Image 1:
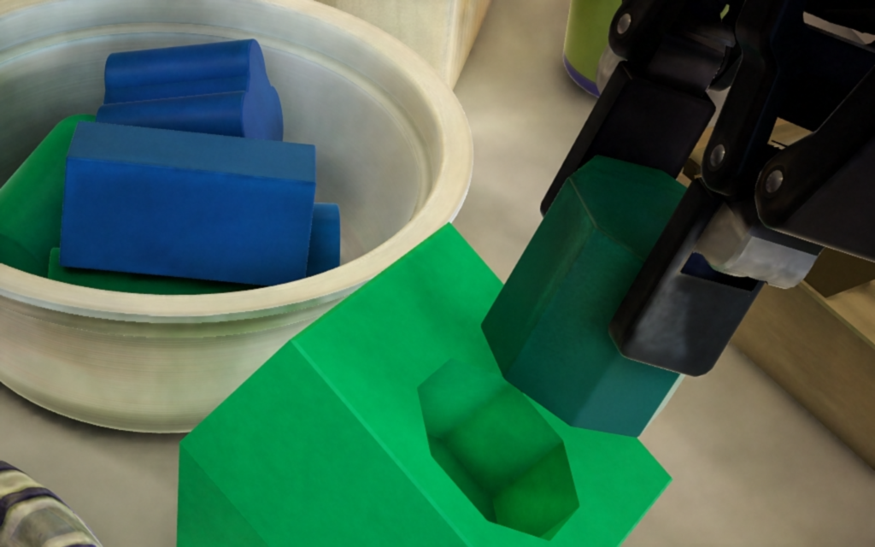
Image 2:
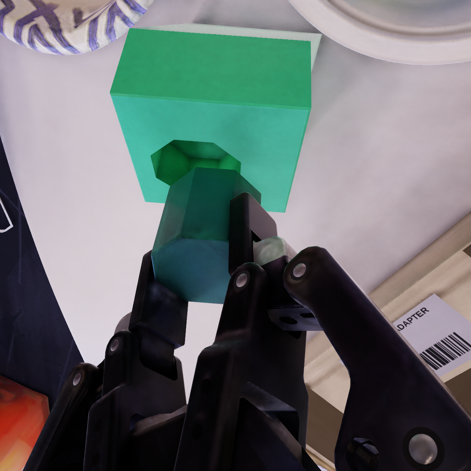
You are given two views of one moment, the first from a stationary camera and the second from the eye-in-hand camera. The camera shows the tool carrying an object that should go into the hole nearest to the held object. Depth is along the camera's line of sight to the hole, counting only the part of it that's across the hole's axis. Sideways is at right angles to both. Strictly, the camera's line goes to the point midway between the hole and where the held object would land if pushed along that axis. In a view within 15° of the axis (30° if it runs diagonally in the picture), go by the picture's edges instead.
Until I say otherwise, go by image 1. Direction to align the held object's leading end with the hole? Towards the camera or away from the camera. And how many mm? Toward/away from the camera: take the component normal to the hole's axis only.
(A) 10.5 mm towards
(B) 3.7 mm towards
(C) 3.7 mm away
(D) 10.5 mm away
A
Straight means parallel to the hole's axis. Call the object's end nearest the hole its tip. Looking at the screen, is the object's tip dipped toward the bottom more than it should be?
Yes
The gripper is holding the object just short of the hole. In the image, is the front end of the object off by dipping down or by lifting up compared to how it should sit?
down
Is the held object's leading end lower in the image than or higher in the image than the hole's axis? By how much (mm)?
Higher, 3.1 mm
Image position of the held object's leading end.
(572, 368)
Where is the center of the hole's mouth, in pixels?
(499, 447)
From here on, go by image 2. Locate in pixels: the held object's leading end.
(215, 203)
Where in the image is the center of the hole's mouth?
(196, 170)
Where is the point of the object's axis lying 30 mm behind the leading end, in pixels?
(207, 255)
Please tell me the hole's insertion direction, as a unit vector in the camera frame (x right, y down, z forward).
[0.08, -0.88, 0.46]
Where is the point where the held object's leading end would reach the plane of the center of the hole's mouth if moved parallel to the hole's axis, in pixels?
(219, 168)
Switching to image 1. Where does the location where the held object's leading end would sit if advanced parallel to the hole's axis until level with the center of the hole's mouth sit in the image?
(511, 418)
